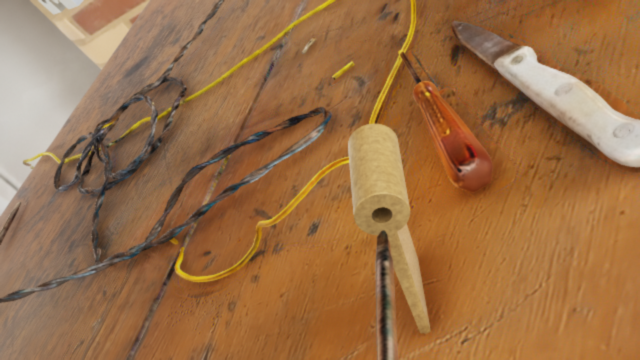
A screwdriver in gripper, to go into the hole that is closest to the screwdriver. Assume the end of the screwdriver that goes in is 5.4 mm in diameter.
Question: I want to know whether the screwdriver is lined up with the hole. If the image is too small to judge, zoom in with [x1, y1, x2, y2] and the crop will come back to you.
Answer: [330, 180, 430, 280]
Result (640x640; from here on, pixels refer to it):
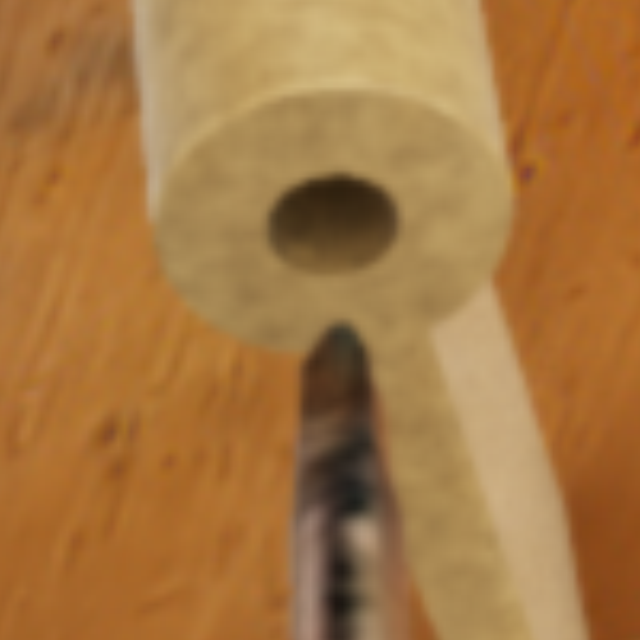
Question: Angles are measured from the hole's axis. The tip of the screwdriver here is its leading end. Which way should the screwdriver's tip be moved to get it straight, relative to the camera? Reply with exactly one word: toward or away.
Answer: toward
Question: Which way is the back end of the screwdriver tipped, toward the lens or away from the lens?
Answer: Toward the lens
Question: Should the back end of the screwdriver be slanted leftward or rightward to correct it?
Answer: It should be slanted rightward.
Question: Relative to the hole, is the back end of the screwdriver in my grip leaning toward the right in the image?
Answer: No
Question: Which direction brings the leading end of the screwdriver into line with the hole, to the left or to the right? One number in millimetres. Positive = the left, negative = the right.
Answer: -0.3
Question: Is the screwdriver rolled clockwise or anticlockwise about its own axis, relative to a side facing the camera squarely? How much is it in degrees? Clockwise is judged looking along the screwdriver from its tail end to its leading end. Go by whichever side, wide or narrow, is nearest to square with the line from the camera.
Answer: anticlockwise, 14 degrees
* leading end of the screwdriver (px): (341, 328)
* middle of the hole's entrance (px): (333, 225)
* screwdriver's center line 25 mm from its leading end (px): (351, 627)
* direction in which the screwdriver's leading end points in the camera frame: [0.06, -0.49, 0.87]
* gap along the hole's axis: 7.9 mm
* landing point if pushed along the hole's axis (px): (327, 225)
